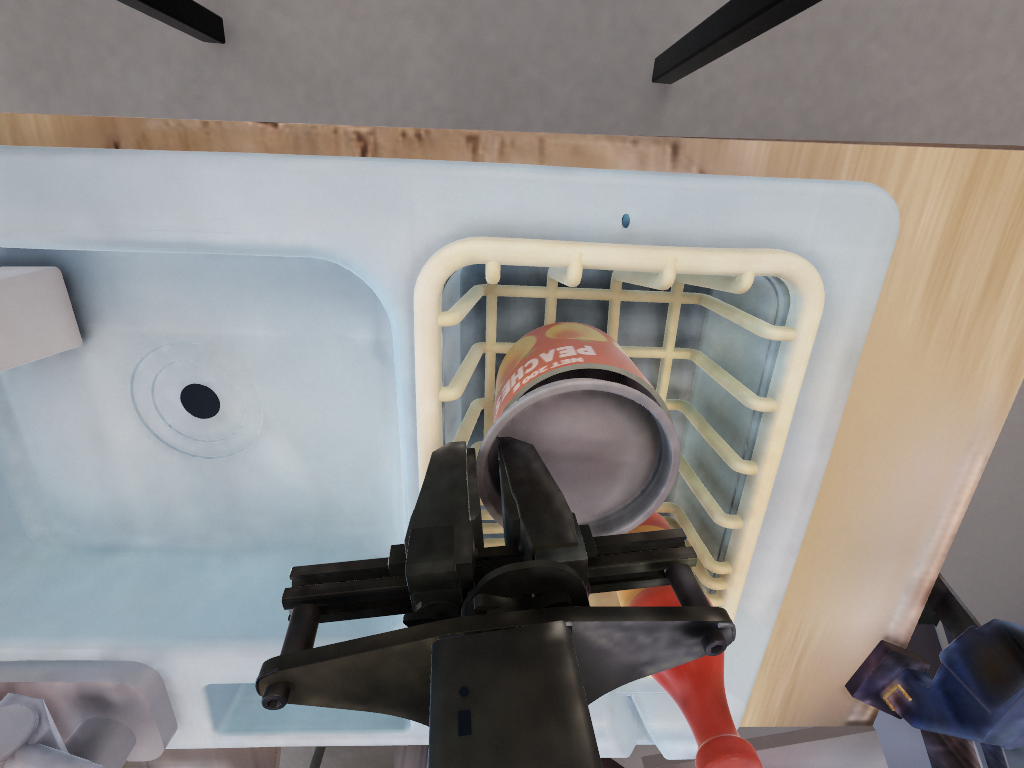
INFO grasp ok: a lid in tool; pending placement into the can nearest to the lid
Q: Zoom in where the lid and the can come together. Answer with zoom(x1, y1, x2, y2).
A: zoom(410, 230, 760, 580)
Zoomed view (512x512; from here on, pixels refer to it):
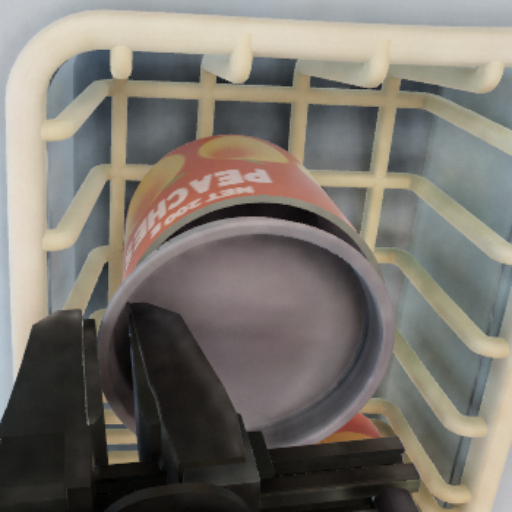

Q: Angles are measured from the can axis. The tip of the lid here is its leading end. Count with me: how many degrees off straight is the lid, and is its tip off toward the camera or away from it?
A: 6 degrees, toward the camera.

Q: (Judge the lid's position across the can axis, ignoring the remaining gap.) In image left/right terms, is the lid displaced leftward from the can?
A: Yes

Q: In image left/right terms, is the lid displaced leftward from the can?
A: Yes

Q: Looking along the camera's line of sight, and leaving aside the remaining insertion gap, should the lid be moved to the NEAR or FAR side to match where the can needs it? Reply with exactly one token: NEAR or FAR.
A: FAR

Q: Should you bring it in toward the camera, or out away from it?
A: Out away from it

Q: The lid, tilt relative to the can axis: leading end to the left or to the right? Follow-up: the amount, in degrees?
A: left, 1°

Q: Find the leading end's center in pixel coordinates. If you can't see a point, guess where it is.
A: [239, 331]

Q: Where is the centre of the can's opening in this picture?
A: [253, 320]

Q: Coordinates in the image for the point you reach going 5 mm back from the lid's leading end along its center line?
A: [243, 345]

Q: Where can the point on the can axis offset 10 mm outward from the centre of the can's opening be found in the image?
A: [260, 342]

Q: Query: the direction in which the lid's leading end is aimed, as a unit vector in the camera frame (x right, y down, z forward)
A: [-0.07, -0.47, 0.88]

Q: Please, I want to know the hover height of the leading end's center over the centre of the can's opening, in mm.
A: 7.7 mm

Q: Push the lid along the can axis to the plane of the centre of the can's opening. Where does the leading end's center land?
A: [235, 315]
